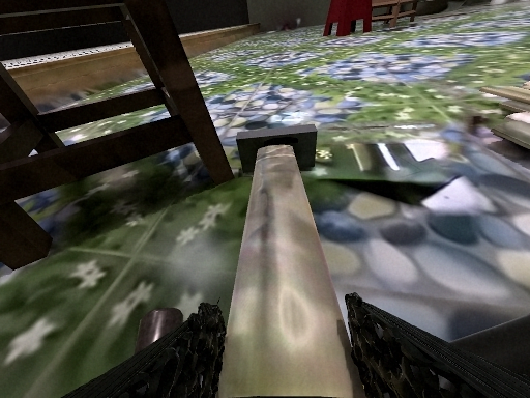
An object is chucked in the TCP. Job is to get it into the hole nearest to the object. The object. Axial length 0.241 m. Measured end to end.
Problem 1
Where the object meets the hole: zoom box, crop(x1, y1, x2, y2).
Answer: crop(210, 120, 350, 260)
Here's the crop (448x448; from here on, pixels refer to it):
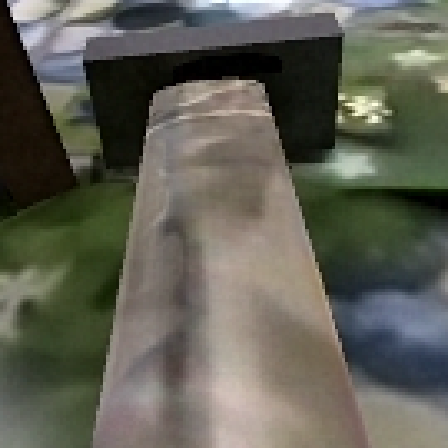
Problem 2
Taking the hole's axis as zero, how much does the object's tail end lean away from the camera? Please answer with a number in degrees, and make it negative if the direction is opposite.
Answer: -11.1
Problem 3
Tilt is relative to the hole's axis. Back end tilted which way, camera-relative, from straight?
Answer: Toward the camera.
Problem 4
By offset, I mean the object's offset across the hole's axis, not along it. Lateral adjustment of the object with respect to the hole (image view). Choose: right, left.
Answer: Right
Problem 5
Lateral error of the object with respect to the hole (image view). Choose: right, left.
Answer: Left
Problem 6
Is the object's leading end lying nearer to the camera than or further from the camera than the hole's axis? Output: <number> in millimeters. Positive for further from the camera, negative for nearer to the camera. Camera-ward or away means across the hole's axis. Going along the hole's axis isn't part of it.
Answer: +5.4
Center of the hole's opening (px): (226, 66)
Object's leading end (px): (207, 90)
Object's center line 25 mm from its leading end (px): (208, 110)
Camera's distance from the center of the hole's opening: 27.6 cm
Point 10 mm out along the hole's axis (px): (227, 77)
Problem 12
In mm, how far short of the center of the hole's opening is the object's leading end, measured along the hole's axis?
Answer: Unclear at this size: probably 0 to 22 mm. A closer look would settle it.
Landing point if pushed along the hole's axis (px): (207, 80)
